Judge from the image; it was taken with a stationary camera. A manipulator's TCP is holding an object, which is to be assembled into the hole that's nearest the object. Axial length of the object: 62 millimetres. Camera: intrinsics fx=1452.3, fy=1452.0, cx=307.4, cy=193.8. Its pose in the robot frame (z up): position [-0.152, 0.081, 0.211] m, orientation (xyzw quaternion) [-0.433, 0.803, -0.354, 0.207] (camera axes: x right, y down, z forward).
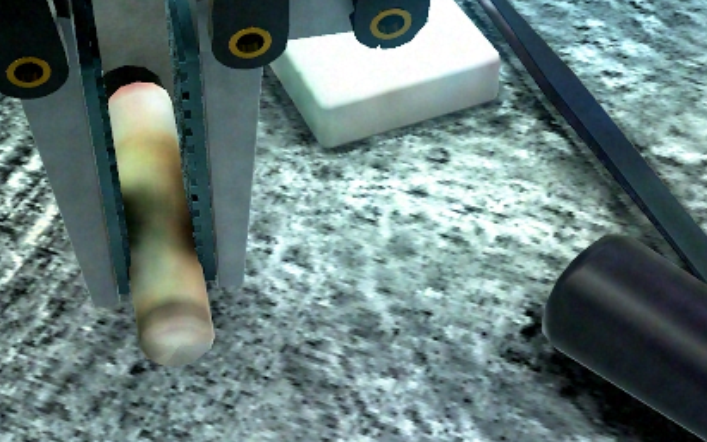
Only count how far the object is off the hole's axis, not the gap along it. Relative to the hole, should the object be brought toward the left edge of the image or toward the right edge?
It should be brought toward the left edge.

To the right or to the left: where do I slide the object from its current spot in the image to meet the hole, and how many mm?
To the left, 1.6 mm

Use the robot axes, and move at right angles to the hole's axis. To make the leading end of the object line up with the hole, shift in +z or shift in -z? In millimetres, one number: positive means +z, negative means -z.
-0.8

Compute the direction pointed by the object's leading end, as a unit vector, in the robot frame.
[0.92, -0.37, 0.08]

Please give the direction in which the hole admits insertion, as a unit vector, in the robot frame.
[0.93, -0.38, 0.00]

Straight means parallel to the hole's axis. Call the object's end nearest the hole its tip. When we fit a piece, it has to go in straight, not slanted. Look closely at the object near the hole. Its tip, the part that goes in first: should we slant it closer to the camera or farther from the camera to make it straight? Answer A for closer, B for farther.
B
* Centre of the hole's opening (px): [129, 94]
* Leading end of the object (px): [138, 102]
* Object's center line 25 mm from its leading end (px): [153, 192]
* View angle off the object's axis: 42 deg
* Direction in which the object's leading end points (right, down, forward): [-0.19, -0.71, 0.68]
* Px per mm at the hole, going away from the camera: 4.0
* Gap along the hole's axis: 4.0 mm
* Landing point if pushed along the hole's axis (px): [136, 89]
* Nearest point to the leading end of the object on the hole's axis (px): [131, 106]
